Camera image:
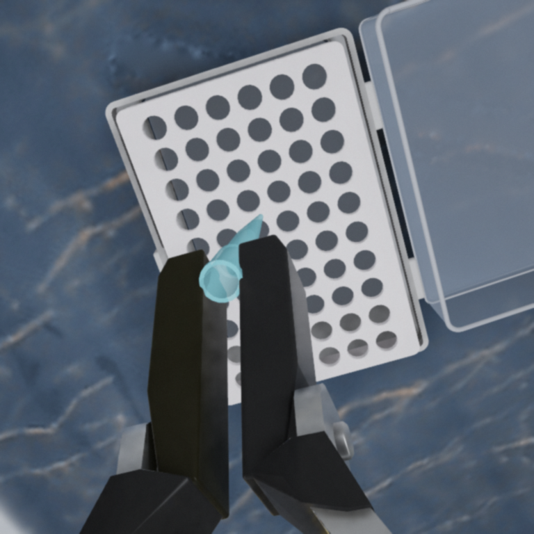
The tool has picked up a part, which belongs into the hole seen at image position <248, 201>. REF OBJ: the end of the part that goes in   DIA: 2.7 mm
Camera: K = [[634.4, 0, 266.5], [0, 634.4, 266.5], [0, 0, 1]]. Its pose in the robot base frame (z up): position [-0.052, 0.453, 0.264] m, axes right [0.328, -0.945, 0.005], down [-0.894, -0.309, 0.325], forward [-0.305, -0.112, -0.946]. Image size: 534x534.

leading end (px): (260,216)
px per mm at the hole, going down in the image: 3.0
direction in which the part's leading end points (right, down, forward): [0.11, -0.27, 0.96]

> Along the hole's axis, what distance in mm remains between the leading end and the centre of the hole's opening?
Hard to tell when looking along the axis: probably 2 to 24 mm. A look from the side would settle it.
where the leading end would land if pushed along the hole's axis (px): (260,207)
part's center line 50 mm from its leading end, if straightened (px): (259,268)

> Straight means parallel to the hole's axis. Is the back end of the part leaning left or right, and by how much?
Left, 7°

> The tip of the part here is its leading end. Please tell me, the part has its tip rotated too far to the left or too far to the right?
Too far to the right.

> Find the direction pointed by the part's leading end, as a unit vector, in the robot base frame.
[-0.01, -0.13, -0.99]

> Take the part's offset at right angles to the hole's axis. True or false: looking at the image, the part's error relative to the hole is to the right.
True

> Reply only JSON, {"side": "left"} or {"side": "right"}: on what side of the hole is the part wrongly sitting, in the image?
{"side": "right"}

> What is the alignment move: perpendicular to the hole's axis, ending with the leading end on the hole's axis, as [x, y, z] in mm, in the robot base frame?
[0.5, 4.6, 0.0]

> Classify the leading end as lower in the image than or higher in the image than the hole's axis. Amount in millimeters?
lower, 2.0 mm

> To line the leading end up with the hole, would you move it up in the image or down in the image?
up

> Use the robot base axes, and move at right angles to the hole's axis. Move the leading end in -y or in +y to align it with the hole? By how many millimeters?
+y, 4.6 mm

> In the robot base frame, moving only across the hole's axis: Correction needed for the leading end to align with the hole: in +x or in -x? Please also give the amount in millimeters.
+x, 0.5 mm

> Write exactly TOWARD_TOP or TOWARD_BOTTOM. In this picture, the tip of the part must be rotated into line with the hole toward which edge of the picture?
TOWARD_TOP

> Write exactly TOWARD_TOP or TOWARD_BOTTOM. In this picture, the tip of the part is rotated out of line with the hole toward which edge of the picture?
TOWARD_BOTTOM
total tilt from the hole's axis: 7°
